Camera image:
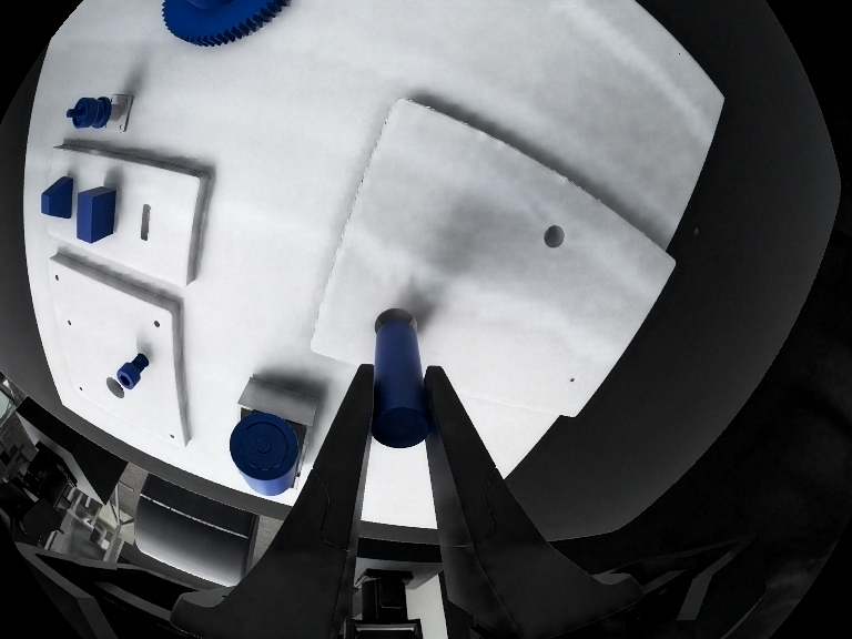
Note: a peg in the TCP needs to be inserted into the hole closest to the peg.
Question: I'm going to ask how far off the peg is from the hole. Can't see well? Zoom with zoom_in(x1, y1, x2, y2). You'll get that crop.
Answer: zoom_in(280, 260, 500, 480)
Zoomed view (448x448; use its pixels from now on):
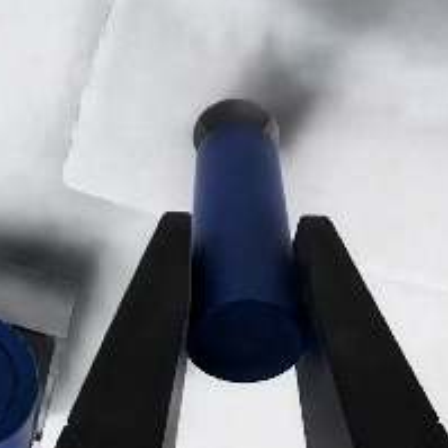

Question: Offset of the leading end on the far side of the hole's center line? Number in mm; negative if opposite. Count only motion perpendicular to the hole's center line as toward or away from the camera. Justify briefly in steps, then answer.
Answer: Leading end at [237, 159], hole at [236, 137]
Gap along the axis ≈ 5.1 mm
Pushed straight in, it lands at [237, 146]
Its miss has a component of 9.1 px farther from the camera
Scale that way ≈ 4.36 px/mm
Offset = 9.1 / 4.36 = 2.1 mm
Answer: 2.1

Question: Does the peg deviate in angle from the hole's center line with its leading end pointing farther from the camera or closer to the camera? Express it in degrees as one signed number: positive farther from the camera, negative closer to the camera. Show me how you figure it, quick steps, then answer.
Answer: Leading end at [237, 159]
30 mm back along its center line: [241, 257]
If it were straight, that would be at [242, 260]
The difference has a component of 3.2 px closer to the camera
At about 4.92 px/mm, that's 3.2 / 4.92 = 0.7 mm
Its tail end leans asin(0.7 / 30) = 1° that way, so its leading end points farther from the camera
Answer: 1

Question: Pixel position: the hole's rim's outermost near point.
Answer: [234, 99]

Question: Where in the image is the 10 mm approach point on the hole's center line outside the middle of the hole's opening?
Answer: [237, 164]

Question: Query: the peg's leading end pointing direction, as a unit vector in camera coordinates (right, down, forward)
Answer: [-0.10, -0.45, 0.89]
